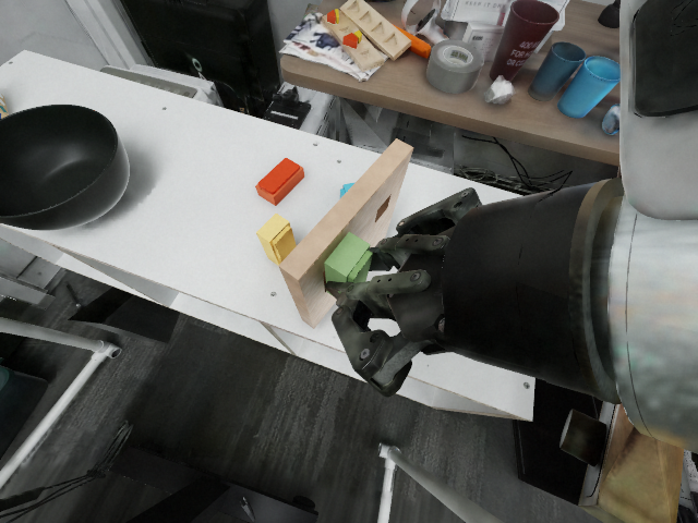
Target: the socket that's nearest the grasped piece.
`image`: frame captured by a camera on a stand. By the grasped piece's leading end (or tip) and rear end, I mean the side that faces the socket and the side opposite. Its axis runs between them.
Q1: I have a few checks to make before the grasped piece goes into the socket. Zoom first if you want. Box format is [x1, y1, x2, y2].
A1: [290, 210, 410, 330]
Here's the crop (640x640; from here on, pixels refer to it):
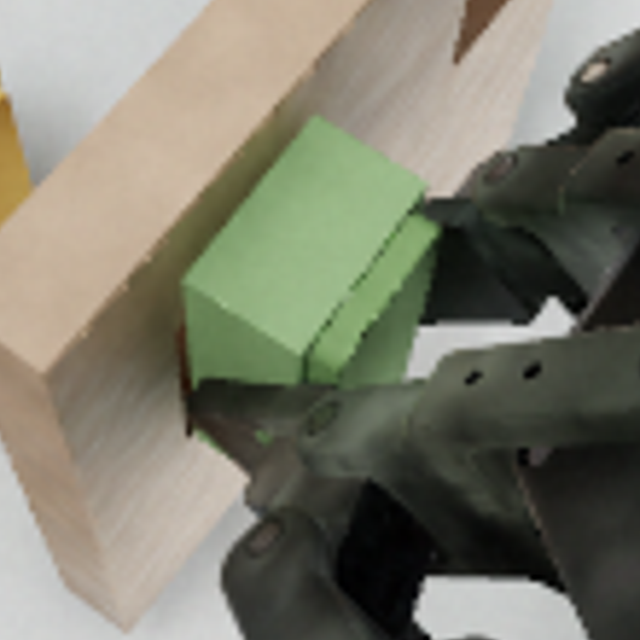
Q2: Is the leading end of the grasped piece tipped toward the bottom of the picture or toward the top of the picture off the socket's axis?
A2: Down
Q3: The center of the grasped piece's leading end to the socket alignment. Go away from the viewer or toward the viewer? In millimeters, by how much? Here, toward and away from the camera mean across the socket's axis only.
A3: Can't tell exactly from this view: somewhere between 3.0 mm toward and 13.0 mm away. A closer look or another angle would help.
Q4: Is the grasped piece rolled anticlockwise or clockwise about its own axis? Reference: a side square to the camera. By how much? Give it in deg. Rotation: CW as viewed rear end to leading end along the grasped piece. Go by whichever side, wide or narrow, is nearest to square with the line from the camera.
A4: 21 deg clockwise
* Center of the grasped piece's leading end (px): (249, 290)
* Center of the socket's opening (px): (243, 297)
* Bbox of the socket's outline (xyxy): [171, 122, 313, 442]
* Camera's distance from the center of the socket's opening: 24.6 cm
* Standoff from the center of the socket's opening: 1.7 mm
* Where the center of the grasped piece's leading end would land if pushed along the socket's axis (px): (240, 284)
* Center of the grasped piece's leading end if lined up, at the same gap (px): (252, 303)
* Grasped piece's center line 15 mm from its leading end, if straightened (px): (328, 344)
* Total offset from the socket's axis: 6.3 mm
